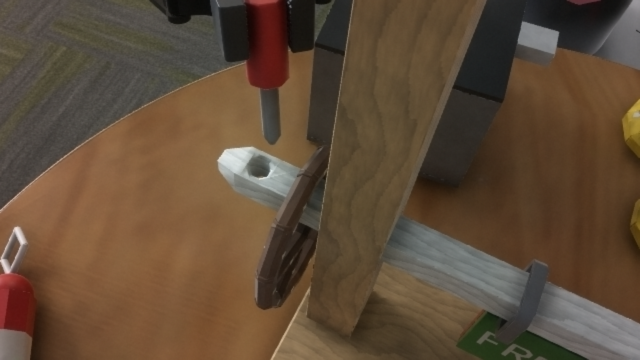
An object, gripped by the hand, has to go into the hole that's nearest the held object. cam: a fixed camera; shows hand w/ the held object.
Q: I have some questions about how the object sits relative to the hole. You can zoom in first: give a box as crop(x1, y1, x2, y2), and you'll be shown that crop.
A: crop(220, 60, 360, 200)
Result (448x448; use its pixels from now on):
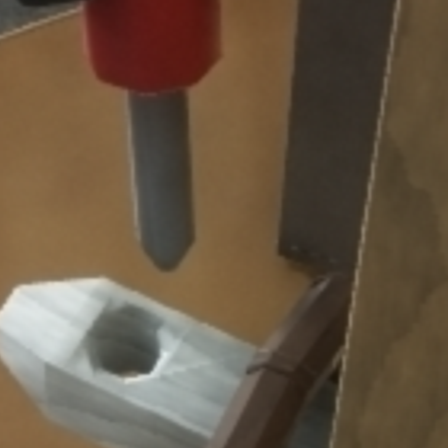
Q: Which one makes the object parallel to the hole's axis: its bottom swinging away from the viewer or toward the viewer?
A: Away
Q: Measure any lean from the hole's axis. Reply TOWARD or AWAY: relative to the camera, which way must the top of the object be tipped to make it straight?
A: TOWARD
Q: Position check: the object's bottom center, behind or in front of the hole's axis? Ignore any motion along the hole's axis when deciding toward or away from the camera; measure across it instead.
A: Behind
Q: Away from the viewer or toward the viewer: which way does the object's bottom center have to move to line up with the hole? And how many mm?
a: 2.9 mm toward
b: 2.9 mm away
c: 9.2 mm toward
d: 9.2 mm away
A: c
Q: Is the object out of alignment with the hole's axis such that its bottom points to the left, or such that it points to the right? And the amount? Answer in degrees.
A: Right, 3 degrees
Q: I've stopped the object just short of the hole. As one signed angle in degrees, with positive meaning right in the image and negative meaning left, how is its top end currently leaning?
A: -3°
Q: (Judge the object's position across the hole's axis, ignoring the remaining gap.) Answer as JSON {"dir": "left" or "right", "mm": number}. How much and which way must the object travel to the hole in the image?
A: {"dir": "left", "mm": 4.4}
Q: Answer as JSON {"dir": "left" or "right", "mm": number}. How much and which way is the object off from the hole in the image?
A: {"dir": "right", "mm": 4.4}
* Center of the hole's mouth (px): [129, 344]
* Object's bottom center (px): [168, 265]
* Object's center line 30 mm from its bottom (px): [152, 34]
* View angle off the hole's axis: 32 degrees
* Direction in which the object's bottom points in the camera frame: [0.00, 0.74, 0.68]
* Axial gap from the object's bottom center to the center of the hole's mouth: 1.8 mm
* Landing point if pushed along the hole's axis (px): [168, 275]
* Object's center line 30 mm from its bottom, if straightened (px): [168, 91]
